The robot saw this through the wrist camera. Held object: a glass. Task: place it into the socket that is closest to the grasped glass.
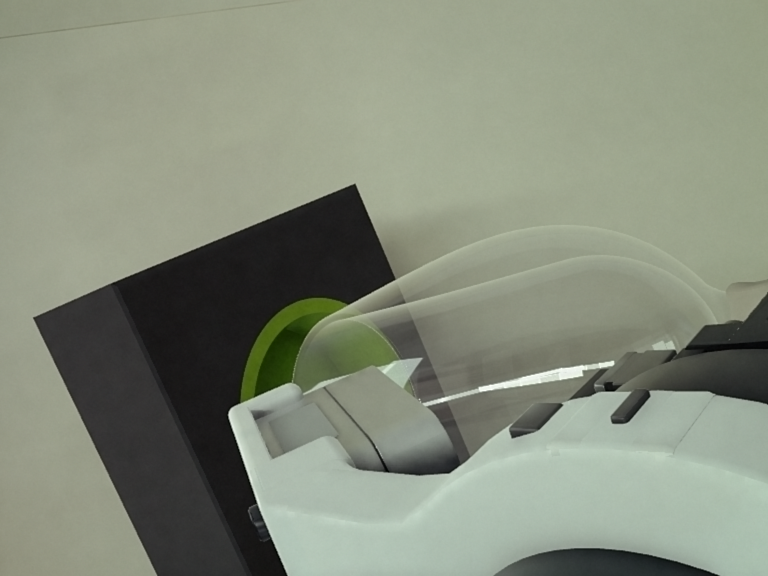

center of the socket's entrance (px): (339, 421)
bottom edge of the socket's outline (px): (359, 534)
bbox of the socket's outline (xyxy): [253, 313, 409, 537]
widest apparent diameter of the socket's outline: 227 px
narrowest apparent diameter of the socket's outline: 154 px
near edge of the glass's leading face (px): (292, 430)
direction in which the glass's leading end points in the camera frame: [-0.80, 0.27, 0.54]
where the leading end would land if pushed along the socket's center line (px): (320, 426)
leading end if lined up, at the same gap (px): (382, 412)
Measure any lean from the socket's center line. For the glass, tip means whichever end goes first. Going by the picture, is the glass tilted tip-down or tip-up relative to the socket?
tip-down
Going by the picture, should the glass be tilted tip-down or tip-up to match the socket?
tip-up
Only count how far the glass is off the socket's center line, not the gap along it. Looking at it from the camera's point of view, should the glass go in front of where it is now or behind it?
behind
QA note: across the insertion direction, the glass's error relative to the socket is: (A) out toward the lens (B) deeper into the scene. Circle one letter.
A
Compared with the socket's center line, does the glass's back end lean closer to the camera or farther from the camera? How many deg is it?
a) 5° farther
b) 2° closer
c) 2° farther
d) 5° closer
a
